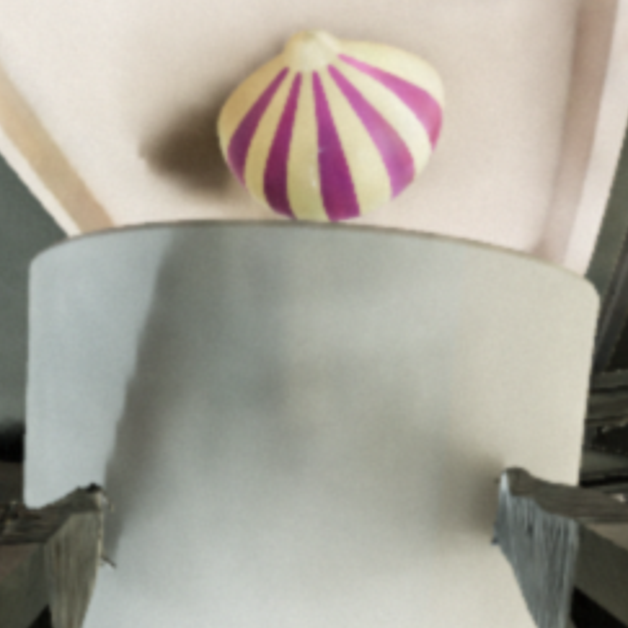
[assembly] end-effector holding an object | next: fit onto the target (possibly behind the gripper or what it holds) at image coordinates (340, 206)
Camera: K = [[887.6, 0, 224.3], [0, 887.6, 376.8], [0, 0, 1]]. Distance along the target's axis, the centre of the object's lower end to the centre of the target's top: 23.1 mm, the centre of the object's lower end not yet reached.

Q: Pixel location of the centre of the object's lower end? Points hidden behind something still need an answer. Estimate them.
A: [306, 293]
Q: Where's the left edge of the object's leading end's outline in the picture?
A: [49, 281]
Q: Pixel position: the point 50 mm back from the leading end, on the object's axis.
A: [291, 511]
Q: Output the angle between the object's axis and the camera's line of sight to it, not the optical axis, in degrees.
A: 78 degrees
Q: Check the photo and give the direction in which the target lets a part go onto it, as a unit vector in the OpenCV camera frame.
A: [-0.06, -0.92, 0.39]
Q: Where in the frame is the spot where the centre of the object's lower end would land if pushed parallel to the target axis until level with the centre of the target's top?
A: [297, 208]
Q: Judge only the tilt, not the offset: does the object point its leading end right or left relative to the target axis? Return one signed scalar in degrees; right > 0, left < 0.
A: 10
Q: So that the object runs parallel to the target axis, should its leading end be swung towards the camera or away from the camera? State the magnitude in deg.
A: away, 15 degrees
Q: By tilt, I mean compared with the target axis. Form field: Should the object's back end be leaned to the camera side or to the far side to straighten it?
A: The back end should be leaned 15° to the camera side.
